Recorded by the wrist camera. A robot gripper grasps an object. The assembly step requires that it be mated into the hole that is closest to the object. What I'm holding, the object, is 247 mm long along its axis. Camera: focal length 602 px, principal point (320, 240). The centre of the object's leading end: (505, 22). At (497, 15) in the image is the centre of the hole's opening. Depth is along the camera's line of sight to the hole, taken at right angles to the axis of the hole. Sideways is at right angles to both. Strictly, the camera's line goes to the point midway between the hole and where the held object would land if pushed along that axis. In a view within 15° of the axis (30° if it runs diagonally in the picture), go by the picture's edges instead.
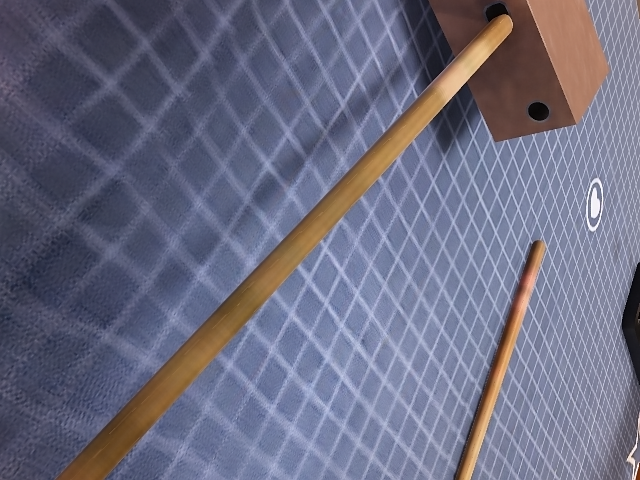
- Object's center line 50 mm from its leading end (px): (440, 90)
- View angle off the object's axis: 31 deg
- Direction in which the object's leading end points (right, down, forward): [0.56, -0.62, 0.55]
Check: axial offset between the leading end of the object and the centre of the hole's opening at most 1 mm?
No
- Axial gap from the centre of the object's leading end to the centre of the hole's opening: 4.6 mm
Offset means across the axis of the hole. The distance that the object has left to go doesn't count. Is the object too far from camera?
No
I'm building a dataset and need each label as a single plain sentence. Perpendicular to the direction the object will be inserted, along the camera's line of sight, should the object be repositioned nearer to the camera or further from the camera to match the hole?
It should be repositioned further from the camera.
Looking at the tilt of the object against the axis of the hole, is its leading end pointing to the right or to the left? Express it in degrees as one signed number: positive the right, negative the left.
1
